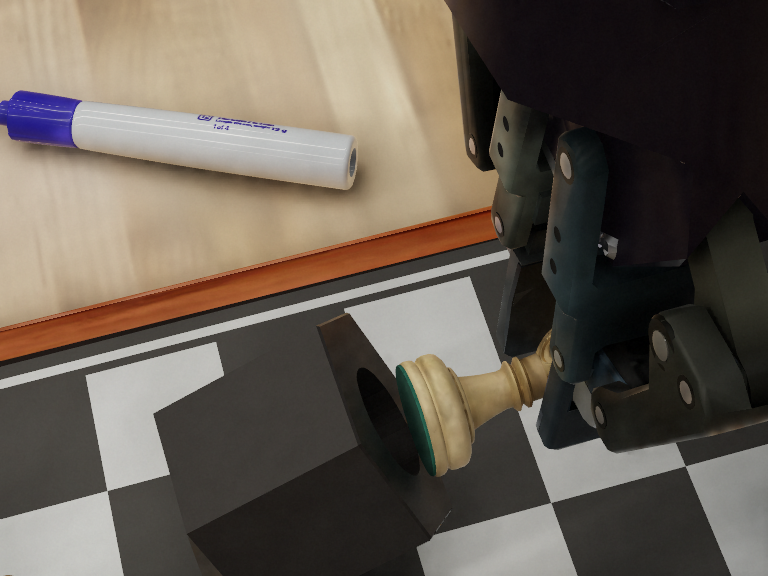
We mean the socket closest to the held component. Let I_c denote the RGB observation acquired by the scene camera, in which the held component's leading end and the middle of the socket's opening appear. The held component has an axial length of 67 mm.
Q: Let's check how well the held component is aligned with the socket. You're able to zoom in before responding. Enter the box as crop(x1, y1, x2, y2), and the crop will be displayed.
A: crop(320, 276, 620, 576)
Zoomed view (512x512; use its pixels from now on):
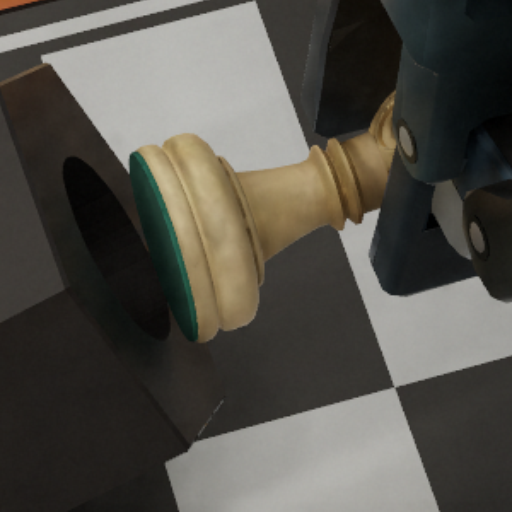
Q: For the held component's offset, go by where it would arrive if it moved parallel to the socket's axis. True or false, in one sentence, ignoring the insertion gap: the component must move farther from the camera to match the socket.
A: True, it must move farther from the camera.
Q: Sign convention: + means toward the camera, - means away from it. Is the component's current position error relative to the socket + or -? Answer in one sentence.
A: The error is +.
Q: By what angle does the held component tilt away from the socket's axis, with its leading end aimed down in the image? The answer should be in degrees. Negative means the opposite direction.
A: -8
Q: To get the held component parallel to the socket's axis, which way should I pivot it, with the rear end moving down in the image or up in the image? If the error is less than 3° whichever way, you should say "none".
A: up
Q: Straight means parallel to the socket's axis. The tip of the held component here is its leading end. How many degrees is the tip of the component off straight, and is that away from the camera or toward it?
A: 20°, toward the camera
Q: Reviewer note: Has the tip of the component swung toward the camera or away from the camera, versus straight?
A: The tip has swung 20° toward the camera.
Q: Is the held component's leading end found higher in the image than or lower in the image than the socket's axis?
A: lower
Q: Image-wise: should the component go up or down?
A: Up
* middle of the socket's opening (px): [117, 246]
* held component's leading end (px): [158, 249]
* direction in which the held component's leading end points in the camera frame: [-0.94, 0.31, -0.12]
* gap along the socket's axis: 5.7 mm
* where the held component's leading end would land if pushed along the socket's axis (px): [122, 268]
